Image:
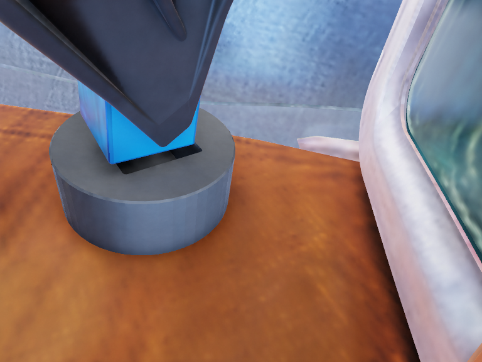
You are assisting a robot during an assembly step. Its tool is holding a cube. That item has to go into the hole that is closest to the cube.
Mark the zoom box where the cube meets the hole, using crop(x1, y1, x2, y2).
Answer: crop(30, 40, 270, 280)
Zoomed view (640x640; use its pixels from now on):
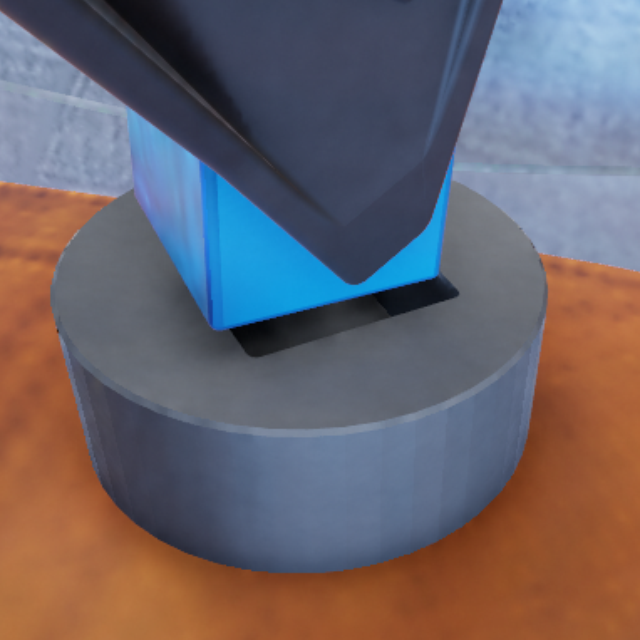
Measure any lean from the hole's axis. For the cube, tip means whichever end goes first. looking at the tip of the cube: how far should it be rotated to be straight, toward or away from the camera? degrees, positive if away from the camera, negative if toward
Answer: -4°
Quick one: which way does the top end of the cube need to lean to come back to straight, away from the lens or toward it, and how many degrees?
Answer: Away from the lens, 4°
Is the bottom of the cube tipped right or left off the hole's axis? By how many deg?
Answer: 3° left
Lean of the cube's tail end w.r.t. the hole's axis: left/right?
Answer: Right
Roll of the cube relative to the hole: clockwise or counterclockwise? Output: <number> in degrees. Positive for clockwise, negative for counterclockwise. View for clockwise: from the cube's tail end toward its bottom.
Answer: 2
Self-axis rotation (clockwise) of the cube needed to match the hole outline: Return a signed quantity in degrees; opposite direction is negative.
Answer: -2
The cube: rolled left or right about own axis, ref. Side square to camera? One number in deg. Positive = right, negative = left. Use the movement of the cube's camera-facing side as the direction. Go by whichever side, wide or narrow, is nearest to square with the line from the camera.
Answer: 22
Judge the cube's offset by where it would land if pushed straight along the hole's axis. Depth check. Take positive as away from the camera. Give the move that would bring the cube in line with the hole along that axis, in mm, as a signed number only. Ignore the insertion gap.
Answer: +4.5
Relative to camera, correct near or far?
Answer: Far
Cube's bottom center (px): [286, 236]
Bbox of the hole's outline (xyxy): [164, 190, 462, 360]
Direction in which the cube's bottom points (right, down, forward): [-0.19, 0.71, 0.68]
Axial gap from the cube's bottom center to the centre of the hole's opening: 7.8 mm
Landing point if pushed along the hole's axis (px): [289, 286]
